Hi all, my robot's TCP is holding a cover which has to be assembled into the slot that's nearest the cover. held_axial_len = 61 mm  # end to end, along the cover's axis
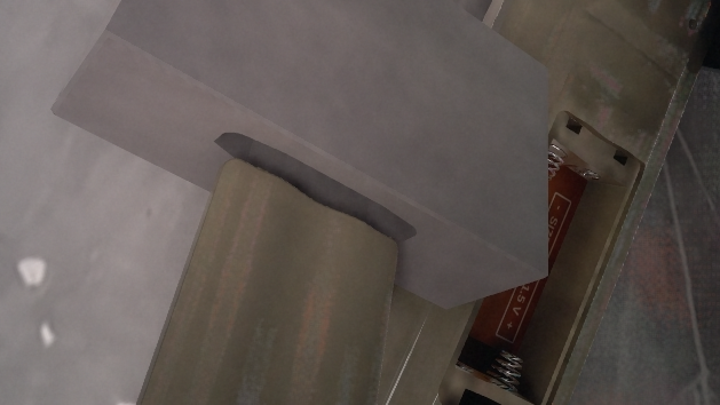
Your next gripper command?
It's lined up and straight, so guide it straight in.
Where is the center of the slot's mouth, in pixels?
[321, 189]
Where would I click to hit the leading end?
[317, 193]
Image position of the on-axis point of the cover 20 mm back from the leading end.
[277, 364]
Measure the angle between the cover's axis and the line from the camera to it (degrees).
60°
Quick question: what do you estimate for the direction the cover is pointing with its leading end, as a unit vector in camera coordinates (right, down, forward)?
[0.18, -0.75, 0.64]
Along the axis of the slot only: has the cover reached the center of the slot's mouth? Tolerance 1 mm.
Yes
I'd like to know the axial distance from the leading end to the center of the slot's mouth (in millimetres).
0.5 mm
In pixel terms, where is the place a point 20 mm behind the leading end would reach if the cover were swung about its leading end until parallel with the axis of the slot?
[276, 365]
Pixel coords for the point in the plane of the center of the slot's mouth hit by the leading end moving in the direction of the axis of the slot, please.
[318, 190]
